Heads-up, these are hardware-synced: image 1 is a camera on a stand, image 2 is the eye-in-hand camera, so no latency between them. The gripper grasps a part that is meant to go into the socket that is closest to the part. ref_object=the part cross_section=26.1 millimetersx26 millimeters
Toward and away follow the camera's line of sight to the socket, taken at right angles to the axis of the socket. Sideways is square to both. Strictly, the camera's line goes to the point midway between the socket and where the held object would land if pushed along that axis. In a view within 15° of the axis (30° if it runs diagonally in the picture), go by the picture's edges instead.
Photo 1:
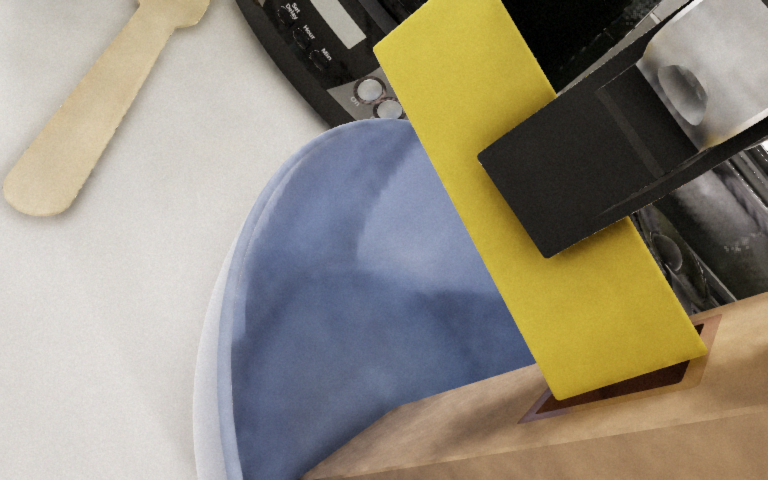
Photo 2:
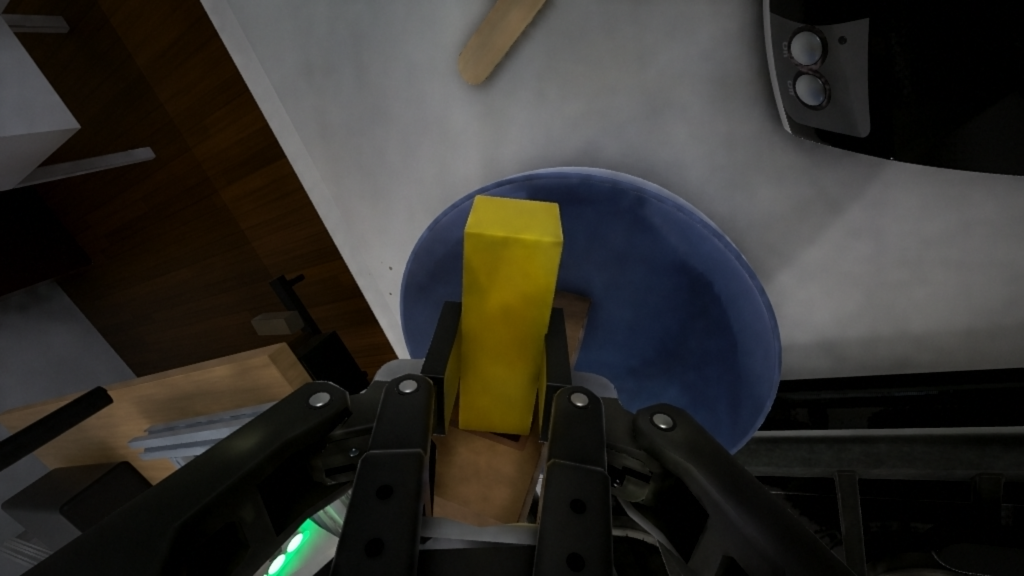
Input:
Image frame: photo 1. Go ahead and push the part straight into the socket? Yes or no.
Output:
No. Turn the part 17° clockwise, as seen from its back end. Shift the part 2 mm left. Then push it straight in.
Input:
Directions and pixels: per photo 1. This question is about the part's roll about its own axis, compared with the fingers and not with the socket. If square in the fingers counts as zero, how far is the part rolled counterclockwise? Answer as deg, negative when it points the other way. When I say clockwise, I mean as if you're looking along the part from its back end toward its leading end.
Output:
0
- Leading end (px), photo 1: [625, 357]
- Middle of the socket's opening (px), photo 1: [620, 368]
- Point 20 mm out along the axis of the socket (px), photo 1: [567, 279]
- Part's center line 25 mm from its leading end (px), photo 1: [563, 245]
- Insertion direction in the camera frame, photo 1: [0.46, 0.87, -0.17]
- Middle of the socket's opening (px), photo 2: [496, 403]
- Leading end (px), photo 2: [496, 405]
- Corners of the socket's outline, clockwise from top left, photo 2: [477, 371], [538, 390], [518, 442], [448, 418]
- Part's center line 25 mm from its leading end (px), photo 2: [501, 358]
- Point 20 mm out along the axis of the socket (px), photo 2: [500, 366]
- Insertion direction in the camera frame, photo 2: [-0.09, 0.85, 0.52]
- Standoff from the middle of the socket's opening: 1 mm
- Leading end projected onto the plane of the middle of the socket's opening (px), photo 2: [496, 407]
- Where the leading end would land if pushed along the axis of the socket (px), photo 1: [629, 364]
